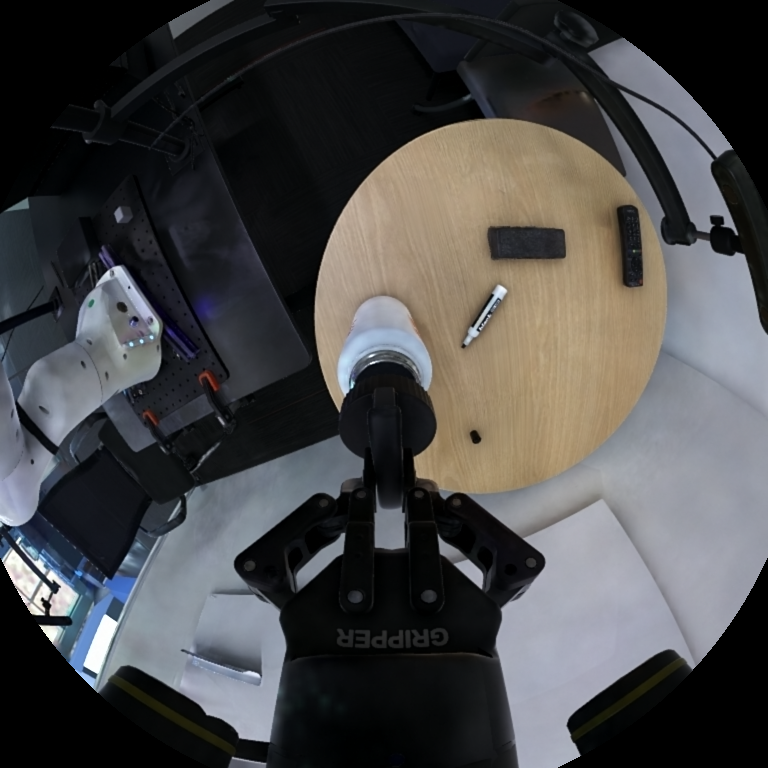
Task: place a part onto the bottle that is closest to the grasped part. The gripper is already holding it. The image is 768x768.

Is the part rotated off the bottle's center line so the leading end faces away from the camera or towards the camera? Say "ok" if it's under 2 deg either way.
towards
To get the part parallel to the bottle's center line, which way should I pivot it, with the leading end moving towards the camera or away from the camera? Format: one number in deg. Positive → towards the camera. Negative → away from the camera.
-7
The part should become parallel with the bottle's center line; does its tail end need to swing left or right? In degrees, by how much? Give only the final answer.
right, 1 deg
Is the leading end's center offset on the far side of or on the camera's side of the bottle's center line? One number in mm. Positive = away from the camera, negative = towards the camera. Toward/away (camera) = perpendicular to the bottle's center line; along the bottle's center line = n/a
1
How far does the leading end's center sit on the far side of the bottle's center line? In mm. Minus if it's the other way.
1
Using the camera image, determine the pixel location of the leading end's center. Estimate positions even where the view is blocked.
(387, 412)
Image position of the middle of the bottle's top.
(385, 391)
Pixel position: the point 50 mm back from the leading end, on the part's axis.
(388, 463)
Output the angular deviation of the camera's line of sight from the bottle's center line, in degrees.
28 deg
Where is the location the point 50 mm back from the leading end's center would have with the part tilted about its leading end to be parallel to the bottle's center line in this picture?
(389, 455)
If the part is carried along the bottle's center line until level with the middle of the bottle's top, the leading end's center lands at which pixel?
(386, 392)
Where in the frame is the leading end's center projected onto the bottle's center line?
(386, 411)
